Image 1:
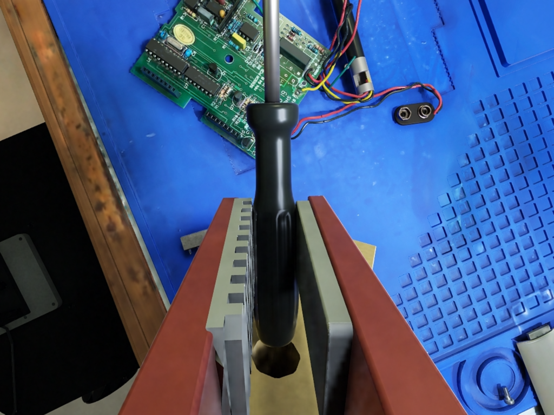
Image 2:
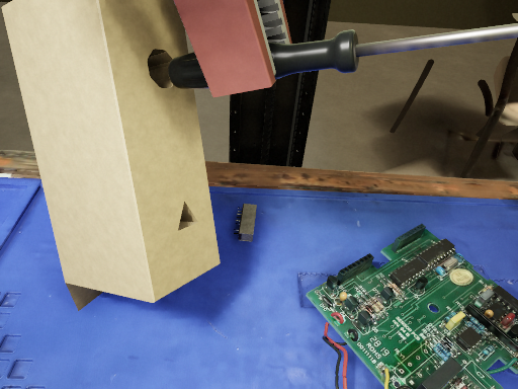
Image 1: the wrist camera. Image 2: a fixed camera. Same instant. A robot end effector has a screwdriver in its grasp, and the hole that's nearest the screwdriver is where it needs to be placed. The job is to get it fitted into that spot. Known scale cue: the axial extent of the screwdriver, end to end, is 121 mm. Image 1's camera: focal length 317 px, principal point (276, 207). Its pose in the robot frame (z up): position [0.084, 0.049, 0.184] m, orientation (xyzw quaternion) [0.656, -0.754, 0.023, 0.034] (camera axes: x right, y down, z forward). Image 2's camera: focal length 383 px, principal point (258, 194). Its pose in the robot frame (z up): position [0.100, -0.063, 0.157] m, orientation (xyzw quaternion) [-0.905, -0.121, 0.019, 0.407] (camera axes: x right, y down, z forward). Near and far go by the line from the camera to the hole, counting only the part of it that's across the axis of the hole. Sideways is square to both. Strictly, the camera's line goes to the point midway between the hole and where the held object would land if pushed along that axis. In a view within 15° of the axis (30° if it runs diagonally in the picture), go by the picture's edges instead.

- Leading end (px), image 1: (276, 338)
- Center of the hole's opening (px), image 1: (275, 355)
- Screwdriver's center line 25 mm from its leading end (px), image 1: (274, 252)
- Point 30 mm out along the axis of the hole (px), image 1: (292, 261)
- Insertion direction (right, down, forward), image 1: [-0.12, 0.90, 0.43]
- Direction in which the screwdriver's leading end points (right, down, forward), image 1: [0.01, 0.95, 0.32]
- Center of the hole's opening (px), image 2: (162, 68)
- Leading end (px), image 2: (174, 73)
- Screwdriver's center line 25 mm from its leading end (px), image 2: (242, 65)
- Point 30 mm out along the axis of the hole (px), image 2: (234, 49)
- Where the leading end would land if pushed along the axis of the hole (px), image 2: (166, 75)
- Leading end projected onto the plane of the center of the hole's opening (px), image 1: (274, 347)

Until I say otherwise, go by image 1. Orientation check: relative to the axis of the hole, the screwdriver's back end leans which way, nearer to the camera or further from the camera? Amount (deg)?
6° further

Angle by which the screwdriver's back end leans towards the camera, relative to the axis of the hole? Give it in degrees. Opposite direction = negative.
-6

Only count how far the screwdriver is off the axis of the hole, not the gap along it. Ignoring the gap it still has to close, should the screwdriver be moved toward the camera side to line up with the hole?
Yes

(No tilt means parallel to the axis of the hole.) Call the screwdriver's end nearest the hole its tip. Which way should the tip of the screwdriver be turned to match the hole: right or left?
Left

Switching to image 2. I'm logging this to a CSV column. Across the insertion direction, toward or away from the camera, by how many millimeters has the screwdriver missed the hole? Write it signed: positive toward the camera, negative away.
-0.7

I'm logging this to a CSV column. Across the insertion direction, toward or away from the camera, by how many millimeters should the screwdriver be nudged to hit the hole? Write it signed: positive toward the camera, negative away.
0.7
